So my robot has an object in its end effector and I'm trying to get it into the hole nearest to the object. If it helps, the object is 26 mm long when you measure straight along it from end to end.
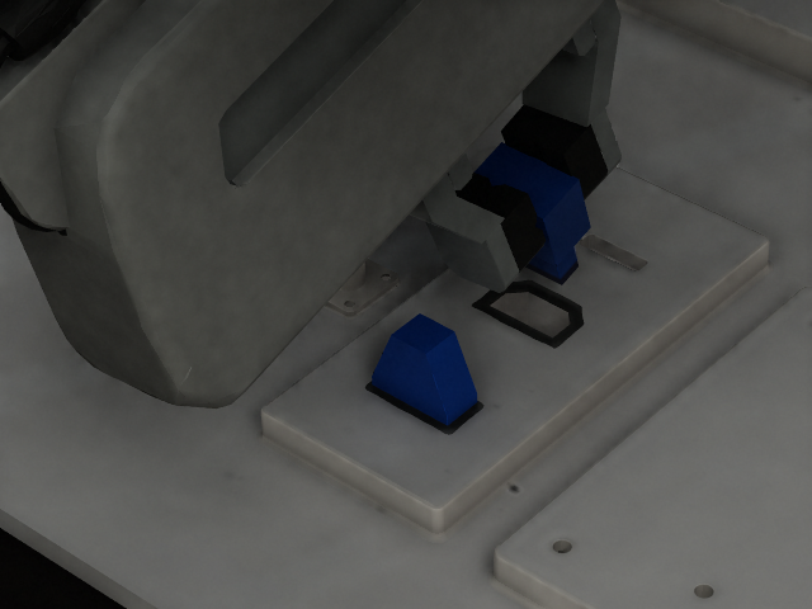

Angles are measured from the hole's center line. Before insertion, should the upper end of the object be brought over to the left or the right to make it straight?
right

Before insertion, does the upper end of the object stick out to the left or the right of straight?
left

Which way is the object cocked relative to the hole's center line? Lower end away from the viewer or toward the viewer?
Away

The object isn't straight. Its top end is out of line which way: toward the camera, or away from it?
toward

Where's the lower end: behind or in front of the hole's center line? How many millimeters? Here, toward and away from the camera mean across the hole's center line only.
1 mm in front

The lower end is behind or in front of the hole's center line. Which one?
In front

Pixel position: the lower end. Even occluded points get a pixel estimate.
[543, 257]

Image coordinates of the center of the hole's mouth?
[534, 310]

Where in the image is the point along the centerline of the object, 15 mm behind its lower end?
[531, 213]

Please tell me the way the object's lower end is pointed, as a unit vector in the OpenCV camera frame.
[0.21, 0.61, 0.77]

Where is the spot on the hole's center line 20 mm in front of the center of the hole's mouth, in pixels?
[534, 237]

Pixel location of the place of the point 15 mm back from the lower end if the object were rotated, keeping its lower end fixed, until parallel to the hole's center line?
[543, 201]

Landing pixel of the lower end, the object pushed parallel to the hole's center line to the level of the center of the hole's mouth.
[543, 314]

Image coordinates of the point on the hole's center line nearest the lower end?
[534, 253]
